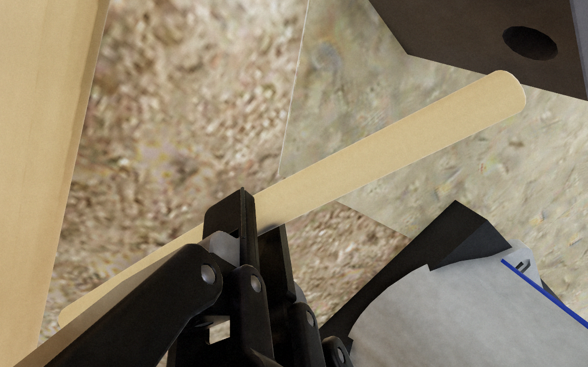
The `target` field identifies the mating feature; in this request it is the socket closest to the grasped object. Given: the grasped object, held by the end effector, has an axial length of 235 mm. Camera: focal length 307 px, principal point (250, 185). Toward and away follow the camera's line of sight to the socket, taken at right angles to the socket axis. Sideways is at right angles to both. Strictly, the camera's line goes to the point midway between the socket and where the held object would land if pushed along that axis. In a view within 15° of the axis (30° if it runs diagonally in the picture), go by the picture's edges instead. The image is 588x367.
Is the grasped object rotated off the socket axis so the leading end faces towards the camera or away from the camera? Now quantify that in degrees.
Towards, 2°
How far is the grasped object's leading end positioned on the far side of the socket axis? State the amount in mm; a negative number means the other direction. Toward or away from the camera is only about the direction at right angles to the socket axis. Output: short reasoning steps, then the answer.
Leading end at (513, 88), socket at (528, 43)
Gap along the axis ≈ 13.5 mm
Pushed straight in, it lands at (552, 47)
Its miss has a component of 6.9 px towards the camera
Scale that way ≈ 2.09 px/mm
Offset = 6.9 / 2.09 = 3.3 mm
So: -3.3
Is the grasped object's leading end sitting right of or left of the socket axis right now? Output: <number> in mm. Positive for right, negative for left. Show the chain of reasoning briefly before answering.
Leading end at (513, 88), socket at (528, 43)
Gap along the axis ≈ 13.5 mm
Pushed straight in, it lands at (552, 47)
Its miss has a component of 20.3 px right
Scale that way ≈ 3.9 px/mm
Offset = 20.3 / 3.9 = 5.2 mm
So: 5.2
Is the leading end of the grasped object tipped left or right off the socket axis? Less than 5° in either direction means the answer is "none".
Right
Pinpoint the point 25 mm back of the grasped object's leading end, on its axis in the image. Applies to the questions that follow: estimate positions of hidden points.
(426, 133)
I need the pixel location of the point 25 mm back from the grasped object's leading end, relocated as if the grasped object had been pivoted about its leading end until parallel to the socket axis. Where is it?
(449, 156)
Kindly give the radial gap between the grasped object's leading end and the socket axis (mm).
6.2 mm
